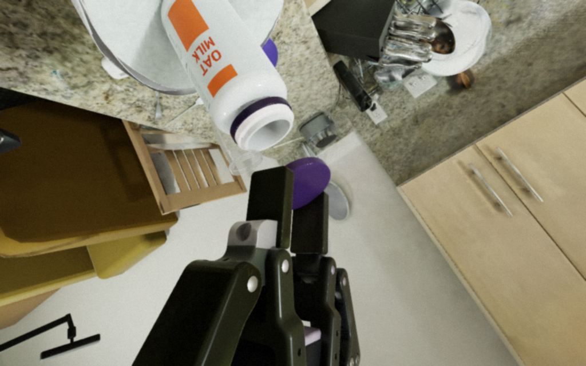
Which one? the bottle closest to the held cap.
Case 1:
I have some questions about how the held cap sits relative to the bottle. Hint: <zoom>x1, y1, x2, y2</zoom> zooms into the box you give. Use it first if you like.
<zoom>200, 70, 360, 230</zoom>
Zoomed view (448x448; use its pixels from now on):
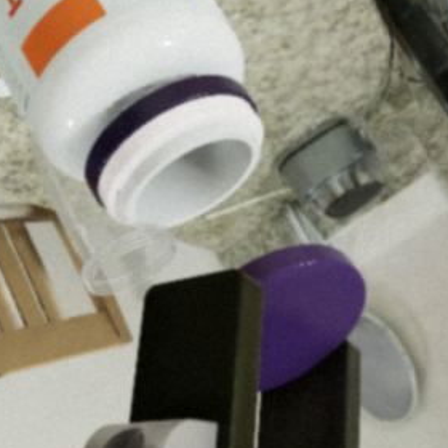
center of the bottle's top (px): (195, 184)
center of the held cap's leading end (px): (273, 316)
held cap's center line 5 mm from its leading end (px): (284, 334)
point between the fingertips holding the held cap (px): (260, 313)
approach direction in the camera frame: [-0.50, -0.84, 0.20]
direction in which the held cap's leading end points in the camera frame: [-0.43, -0.71, 0.56]
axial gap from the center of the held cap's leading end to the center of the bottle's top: 32.7 mm
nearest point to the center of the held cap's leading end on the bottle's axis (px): (273, 315)
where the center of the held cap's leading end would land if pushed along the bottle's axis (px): (195, 185)
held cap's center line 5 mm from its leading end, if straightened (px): (285, 337)
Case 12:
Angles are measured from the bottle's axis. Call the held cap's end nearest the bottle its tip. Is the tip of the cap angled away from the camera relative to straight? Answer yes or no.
yes
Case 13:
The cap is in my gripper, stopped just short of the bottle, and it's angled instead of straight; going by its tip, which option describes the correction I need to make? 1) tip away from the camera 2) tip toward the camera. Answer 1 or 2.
2
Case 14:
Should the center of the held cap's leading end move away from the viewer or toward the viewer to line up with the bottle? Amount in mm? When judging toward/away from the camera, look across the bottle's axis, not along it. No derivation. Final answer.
toward, 0.2 mm
